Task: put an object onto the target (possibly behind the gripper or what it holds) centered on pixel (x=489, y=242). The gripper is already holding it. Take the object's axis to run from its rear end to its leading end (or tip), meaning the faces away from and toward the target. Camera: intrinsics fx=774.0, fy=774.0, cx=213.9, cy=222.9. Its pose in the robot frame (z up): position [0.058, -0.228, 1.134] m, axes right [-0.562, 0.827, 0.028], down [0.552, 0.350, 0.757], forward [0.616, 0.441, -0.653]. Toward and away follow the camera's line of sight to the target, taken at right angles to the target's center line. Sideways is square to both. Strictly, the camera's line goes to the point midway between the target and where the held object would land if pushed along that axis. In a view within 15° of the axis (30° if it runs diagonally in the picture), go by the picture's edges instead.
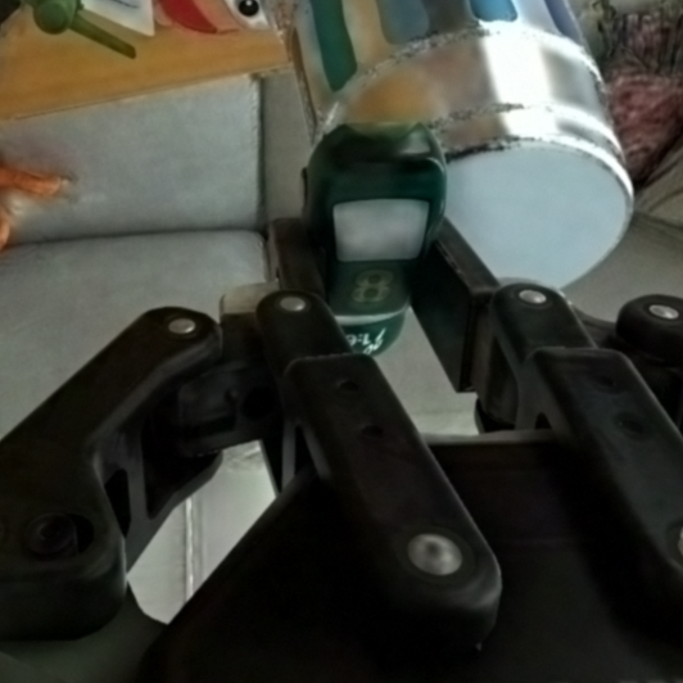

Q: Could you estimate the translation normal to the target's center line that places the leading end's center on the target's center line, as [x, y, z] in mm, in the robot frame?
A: [-12.2, 33.1, 0.0]
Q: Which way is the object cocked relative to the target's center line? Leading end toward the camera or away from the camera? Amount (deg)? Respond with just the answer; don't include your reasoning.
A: toward, 1°
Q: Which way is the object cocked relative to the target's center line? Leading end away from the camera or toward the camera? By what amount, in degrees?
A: toward, 1°
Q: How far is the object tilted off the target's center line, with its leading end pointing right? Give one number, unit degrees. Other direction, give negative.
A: 0
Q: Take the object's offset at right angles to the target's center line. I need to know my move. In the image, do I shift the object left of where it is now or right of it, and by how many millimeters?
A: Right of it, 29 mm
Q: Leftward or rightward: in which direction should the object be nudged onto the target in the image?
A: Rightward
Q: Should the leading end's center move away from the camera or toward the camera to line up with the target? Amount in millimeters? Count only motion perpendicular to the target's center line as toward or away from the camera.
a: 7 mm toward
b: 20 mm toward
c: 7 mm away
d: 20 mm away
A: d
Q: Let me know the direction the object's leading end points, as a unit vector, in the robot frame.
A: [-0.02, -0.01, -1.00]
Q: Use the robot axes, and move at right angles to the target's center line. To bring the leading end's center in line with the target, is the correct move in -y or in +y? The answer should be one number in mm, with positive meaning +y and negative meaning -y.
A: 33
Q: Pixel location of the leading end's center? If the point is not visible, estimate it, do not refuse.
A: [352, 236]
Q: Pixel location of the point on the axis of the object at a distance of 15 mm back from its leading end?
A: [362, 291]
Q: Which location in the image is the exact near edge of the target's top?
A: [474, 149]
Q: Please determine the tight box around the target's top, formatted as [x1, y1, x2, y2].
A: [352, 142, 636, 318]
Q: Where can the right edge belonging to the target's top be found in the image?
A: [636, 207]
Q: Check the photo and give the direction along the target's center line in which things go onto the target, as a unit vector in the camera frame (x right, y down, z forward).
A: [-0.03, -0.76, 0.65]
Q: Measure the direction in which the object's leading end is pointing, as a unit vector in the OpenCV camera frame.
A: [-0.03, -0.77, 0.64]
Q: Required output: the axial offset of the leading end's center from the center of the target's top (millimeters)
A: 4 mm
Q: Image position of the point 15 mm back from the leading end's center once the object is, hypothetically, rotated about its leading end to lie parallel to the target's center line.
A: [362, 291]
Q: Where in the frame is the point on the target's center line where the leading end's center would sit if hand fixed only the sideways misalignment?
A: [493, 256]
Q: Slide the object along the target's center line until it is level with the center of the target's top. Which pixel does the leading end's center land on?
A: [349, 222]
